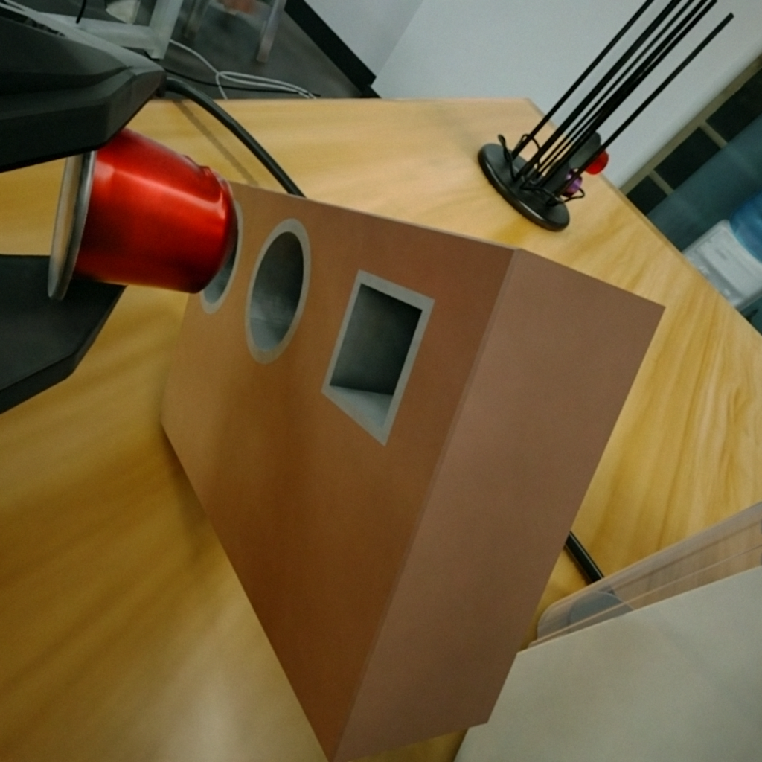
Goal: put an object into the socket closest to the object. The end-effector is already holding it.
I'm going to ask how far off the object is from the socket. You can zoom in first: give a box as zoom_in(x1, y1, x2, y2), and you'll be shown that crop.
zoom_in(10, 40, 450, 480)
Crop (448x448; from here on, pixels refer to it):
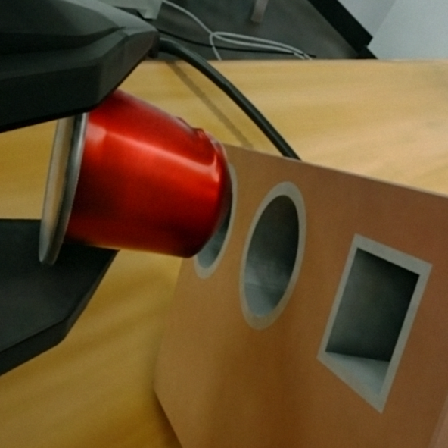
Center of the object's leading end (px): (221, 202)
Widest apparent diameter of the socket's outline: 124 px
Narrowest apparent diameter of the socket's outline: 49 px
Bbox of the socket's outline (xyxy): [244, 195, 299, 316]
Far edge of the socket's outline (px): (248, 248)
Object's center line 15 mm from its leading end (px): (140, 179)
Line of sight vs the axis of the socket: 67°
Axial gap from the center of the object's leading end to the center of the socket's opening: 17.4 mm
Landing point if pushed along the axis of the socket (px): (300, 225)
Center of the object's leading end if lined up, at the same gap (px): (194, 237)
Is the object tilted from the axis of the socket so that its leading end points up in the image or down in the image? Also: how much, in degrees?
0°
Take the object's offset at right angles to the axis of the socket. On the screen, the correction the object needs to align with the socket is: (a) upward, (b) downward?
(b) downward
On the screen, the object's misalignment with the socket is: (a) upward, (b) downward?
(a) upward
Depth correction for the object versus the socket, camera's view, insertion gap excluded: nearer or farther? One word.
farther
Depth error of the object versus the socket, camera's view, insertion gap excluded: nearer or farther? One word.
nearer
